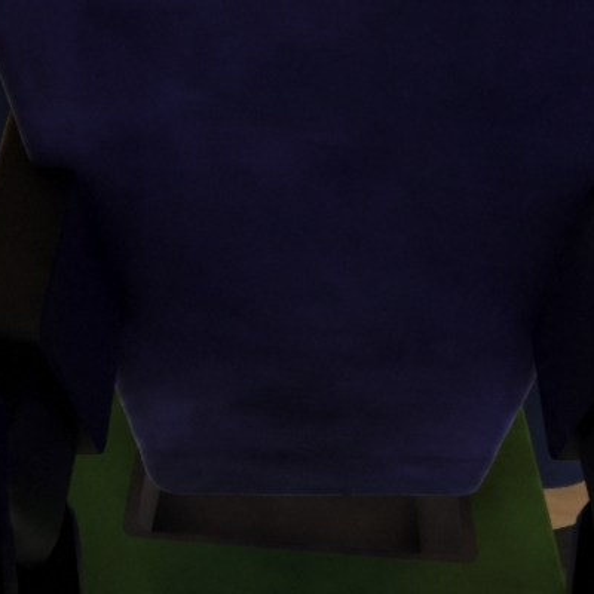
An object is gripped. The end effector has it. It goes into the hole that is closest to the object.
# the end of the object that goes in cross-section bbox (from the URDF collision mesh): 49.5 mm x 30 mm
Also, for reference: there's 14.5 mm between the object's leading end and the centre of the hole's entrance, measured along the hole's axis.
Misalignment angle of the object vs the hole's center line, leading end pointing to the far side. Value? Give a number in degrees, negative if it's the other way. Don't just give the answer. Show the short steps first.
If it were straight, the object would be seen about 42° from end-on
It's seen about 27° from end-on
Its tail end leans 42 - 27 = 15° to the near side, so its leading end points to the far side
So: 15
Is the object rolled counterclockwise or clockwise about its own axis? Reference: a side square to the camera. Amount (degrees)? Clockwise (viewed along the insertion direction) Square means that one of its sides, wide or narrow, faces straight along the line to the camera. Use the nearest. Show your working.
Across its leading end, its midline runs from (175, 410) to (457, 414)
Square to the camera, that would run from (176, 406) to (457, 418)
So it's rolled about 2° counterclockwise
So: counterclockwise, 2°
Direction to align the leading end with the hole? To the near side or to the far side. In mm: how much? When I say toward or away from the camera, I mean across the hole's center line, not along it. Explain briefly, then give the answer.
Leading end at (318, 412), hole at (306, 459)
Gap along the axis ≈ 14.5 mm
Pushed straight in, it lands at (306, 468)
Its miss has a component of 8.8 px to the near side
Scale that way ≈ 4.61 px/mm
Offset = 8.8 / 4.61 = 1.9 mm
So: far side, 1.9 mm
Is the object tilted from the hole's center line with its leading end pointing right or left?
right
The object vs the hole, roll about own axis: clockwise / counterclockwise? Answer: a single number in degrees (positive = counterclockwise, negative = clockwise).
1
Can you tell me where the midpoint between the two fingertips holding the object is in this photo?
(332, 90)
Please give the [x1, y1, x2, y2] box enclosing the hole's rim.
[132, 375, 466, 555]
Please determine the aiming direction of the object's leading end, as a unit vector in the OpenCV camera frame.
[-0.07, 0.58, 0.81]
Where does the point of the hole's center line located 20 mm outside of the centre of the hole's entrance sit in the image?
(322, 379)
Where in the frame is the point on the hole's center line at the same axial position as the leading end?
(317, 403)
